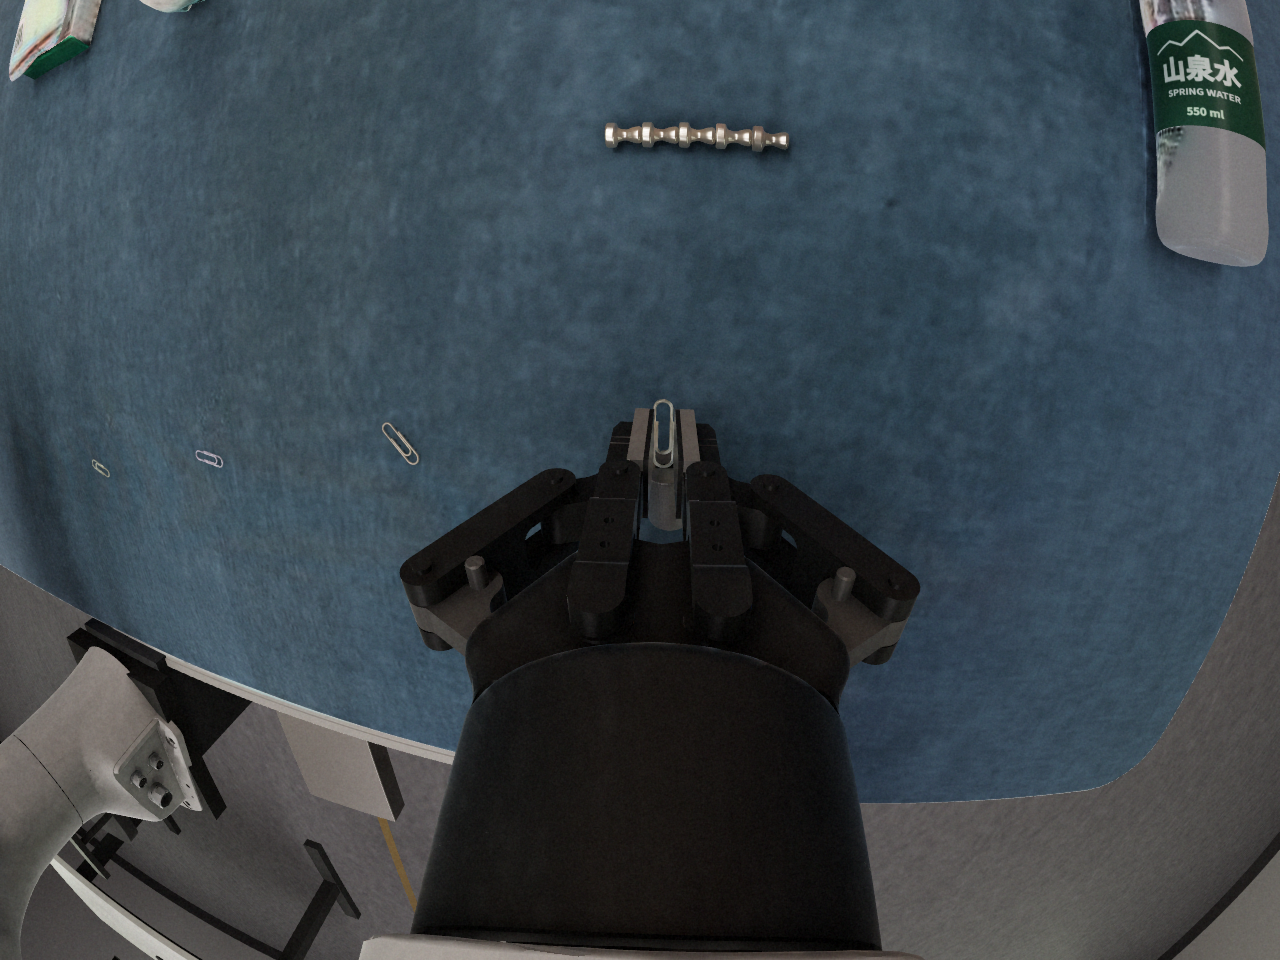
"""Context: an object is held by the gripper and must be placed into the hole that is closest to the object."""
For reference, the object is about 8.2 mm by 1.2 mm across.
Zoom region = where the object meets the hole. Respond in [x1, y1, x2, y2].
[600, 400, 720, 520]
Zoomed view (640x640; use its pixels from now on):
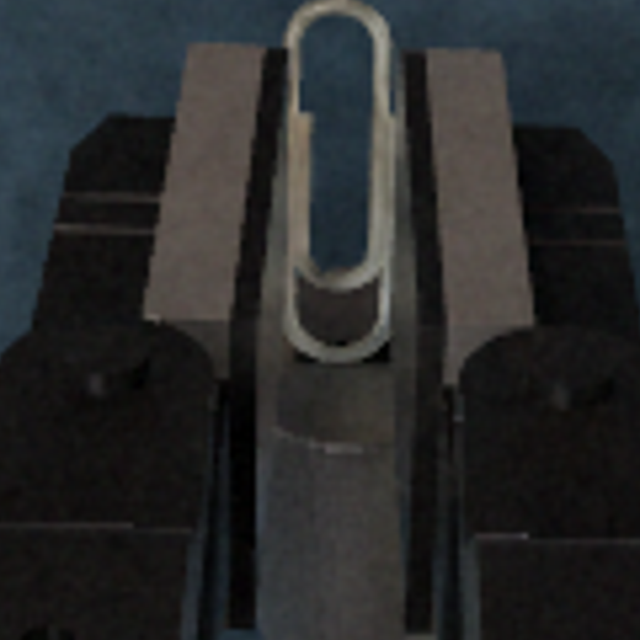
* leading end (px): (336, 360)
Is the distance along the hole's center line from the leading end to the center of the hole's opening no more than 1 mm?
yes
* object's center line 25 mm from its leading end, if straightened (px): (314, 87)
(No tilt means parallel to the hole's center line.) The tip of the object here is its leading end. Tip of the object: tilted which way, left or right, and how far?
5° to the left
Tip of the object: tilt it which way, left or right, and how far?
5° to the right
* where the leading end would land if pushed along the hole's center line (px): (336, 368)
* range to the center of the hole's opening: 22.4 cm
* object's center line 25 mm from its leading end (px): (344, 45)
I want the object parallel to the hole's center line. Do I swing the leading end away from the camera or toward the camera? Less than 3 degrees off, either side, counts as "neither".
away
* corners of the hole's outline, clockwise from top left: (293, 340), (426, 340), (425, 365), (291, 364)
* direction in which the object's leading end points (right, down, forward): [0.00, 0.83, 0.56]
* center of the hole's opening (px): (359, 352)
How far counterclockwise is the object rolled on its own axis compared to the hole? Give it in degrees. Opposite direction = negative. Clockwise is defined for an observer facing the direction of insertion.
2
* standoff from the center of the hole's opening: 0.8 mm
